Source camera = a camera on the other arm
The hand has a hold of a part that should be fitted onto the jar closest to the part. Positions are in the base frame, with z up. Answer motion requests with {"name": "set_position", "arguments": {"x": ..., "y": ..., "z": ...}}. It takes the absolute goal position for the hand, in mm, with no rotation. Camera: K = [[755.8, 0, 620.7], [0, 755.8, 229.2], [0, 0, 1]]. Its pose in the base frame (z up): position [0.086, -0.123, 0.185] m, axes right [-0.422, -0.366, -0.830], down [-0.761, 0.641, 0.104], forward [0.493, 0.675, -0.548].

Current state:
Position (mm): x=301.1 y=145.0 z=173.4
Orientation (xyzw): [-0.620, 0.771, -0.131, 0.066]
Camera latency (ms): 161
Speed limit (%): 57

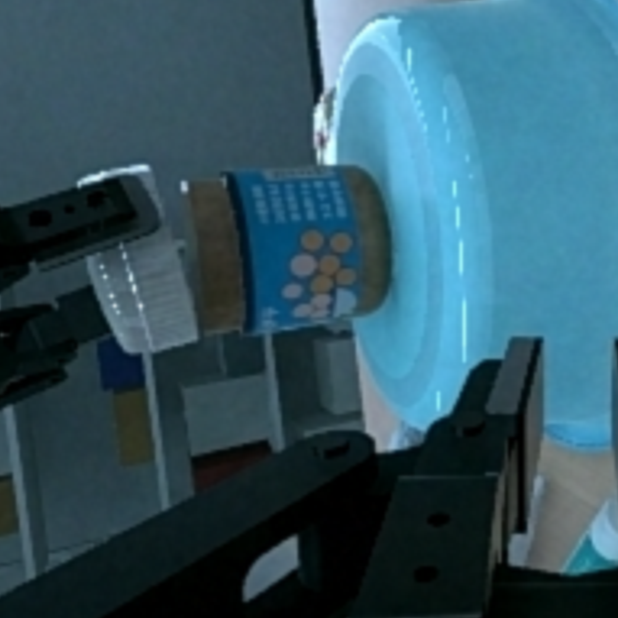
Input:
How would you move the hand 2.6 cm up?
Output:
{"name": "set_position", "arguments": {"x": 301.1, "y": 145.0, "z": 199.4}}
